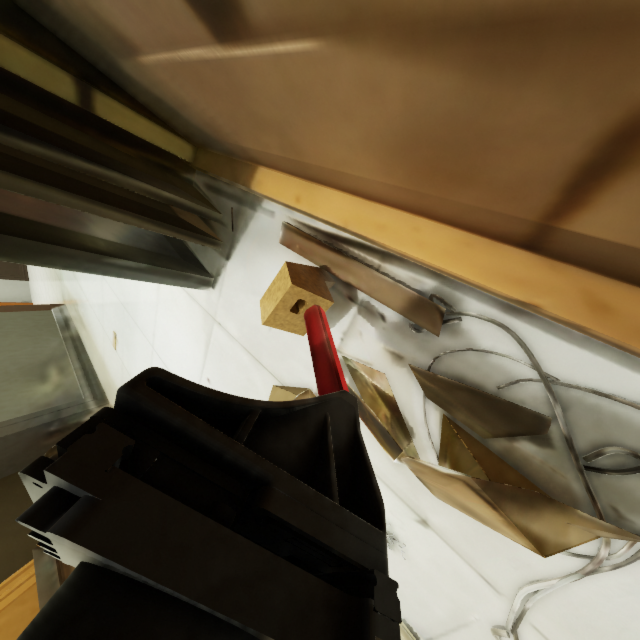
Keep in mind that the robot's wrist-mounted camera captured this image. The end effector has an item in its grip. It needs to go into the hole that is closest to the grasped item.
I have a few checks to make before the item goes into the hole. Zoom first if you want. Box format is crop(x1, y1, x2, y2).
crop(250, 250, 380, 380)
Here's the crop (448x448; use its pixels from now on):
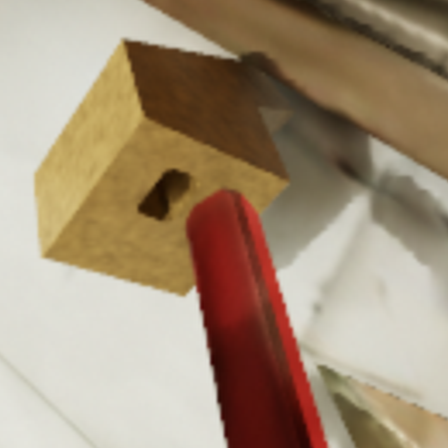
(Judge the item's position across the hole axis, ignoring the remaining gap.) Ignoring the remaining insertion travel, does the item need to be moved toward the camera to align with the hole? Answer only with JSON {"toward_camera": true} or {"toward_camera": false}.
{"toward_camera": false}
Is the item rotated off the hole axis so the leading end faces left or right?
Right
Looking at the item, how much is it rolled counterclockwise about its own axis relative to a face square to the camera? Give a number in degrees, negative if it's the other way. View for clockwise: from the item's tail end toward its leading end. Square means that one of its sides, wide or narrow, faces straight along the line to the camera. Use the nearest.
24.1
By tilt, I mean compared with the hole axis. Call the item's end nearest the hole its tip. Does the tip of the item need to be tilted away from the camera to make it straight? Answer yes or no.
no
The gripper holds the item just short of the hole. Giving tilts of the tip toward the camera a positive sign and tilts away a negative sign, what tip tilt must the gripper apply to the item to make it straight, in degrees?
+3.6°
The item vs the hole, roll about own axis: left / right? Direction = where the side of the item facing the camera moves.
Right
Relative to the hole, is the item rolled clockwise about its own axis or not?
Yes
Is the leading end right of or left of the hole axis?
Right
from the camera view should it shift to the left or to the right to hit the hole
to the left
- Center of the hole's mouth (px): (169, 196)
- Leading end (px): (218, 206)
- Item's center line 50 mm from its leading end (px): (246, 329)
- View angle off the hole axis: 43.8°
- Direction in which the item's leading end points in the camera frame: [-0.17, -0.69, 0.70]
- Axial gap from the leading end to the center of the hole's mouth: 16.1 mm
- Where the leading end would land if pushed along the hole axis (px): (207, 173)
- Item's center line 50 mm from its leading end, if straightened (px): (260, 332)
